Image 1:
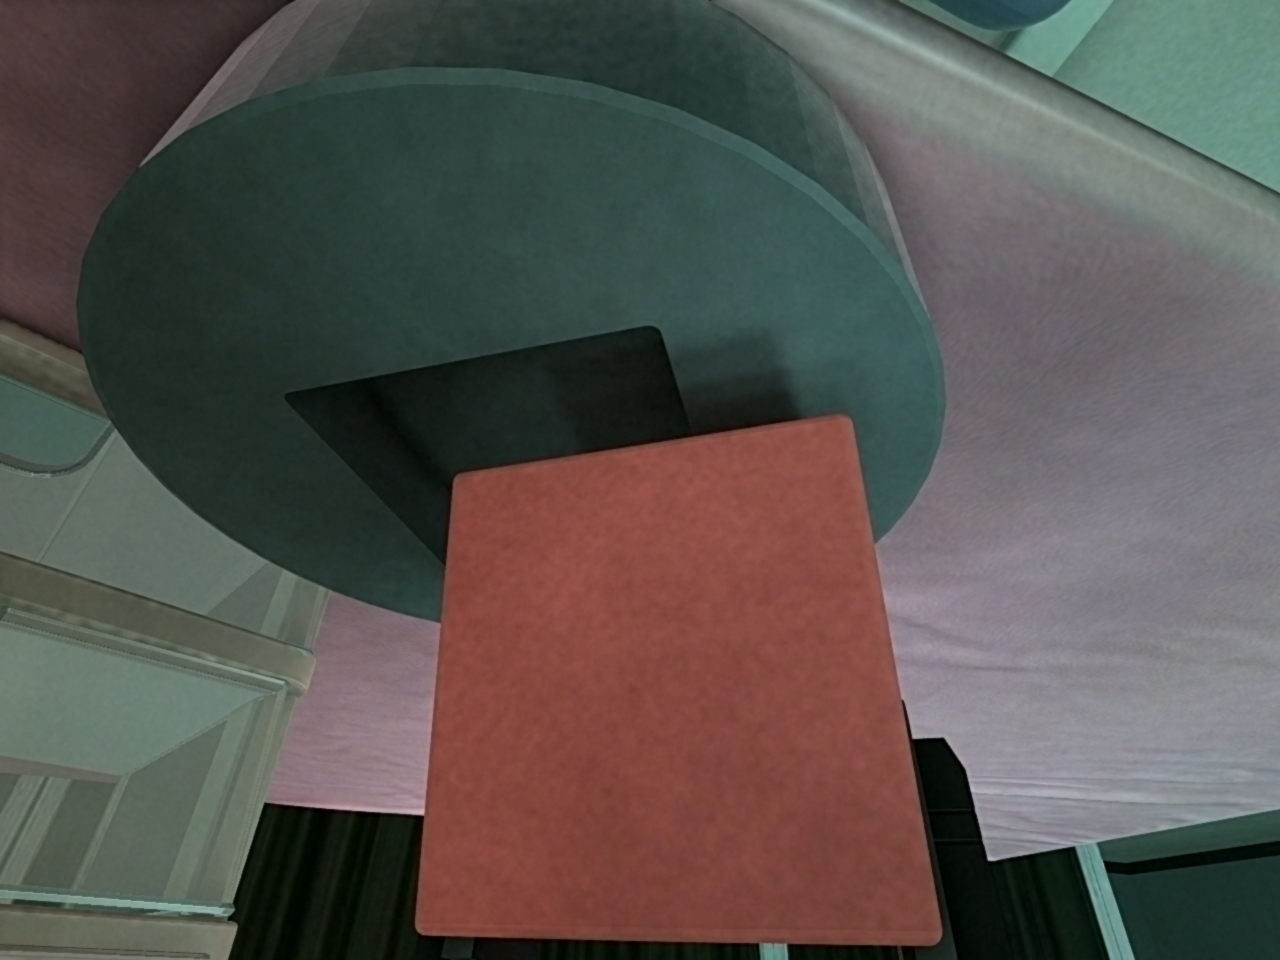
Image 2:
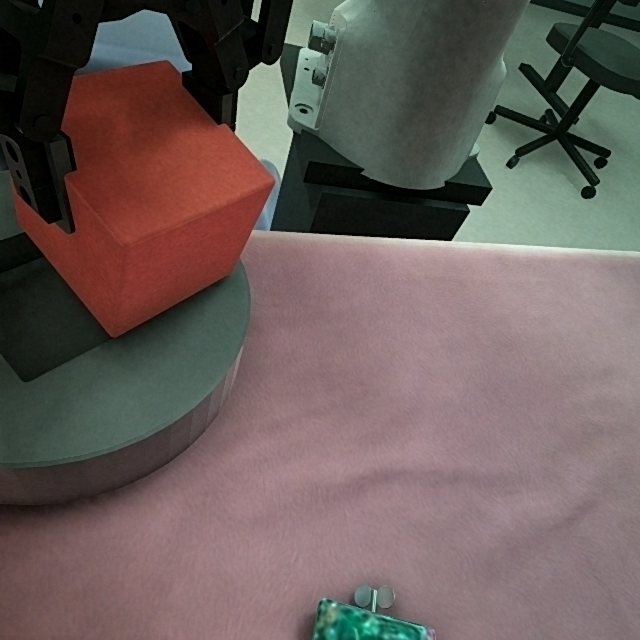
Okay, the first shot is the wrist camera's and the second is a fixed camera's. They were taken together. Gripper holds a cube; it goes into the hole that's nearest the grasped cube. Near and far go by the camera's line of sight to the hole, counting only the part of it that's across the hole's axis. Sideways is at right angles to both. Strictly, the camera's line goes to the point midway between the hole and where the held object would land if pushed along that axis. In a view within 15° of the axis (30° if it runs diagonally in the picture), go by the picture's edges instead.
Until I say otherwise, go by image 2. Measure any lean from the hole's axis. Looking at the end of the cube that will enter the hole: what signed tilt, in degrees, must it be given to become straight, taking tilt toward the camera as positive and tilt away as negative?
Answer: 11°
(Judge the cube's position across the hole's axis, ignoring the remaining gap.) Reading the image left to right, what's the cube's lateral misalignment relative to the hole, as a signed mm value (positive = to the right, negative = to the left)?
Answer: +31.3 mm
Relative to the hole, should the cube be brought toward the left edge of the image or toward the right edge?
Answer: It should be brought toward the left edge.
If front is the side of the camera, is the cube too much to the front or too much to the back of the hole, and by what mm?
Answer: Too much to the back, 9.9 mm.
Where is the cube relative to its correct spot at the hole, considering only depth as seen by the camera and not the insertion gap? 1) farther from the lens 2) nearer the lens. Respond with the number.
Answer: 1
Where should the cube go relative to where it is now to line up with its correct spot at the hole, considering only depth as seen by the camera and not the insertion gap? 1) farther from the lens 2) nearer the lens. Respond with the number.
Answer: 2
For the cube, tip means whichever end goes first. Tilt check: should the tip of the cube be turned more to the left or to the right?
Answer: right
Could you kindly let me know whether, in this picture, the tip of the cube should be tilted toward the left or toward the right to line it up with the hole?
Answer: The tip should be tilted toward the right.
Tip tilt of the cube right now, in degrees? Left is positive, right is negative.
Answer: +5°
